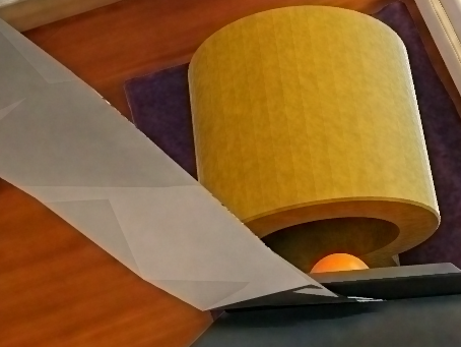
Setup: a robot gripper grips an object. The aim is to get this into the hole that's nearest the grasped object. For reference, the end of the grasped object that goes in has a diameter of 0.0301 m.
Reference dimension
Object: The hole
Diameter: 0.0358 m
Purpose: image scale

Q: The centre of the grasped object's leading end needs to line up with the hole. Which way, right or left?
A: Left
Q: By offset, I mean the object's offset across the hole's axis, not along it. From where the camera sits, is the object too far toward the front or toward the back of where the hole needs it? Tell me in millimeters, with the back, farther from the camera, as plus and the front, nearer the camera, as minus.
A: -13.8 mm
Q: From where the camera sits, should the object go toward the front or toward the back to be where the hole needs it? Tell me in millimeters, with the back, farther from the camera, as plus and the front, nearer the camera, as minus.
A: +13.8 mm
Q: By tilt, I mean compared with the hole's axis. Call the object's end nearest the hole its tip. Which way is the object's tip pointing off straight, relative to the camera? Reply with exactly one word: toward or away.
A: toward
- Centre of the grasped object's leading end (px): (336, 253)
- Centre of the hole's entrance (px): (326, 243)
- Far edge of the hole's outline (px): (329, 262)
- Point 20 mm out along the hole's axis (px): (338, 325)
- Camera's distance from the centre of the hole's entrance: 15.0 cm
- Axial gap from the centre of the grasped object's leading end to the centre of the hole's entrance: 6.8 mm
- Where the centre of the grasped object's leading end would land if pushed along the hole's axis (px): (331, 224)
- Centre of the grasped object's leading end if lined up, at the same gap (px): (330, 270)
